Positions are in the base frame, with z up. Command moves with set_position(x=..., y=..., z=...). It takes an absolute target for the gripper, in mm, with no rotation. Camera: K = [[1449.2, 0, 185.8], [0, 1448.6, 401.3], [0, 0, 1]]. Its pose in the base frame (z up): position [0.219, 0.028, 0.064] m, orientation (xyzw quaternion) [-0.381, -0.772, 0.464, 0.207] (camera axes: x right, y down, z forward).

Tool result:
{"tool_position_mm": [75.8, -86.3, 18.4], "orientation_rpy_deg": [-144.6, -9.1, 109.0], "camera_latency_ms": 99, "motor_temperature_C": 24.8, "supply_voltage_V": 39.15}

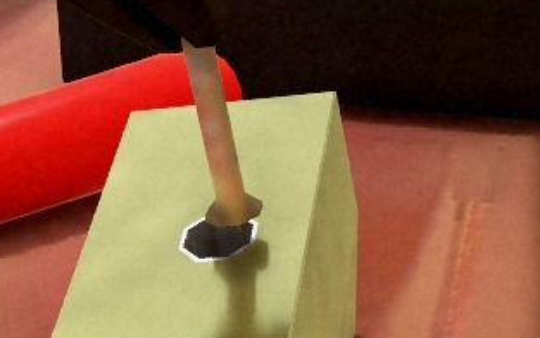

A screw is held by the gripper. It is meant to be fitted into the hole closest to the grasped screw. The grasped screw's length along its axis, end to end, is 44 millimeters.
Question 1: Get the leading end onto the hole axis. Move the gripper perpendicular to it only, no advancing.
set_position(x=76.2, y=-89.8, z=18.3)
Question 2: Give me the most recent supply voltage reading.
39.15 V
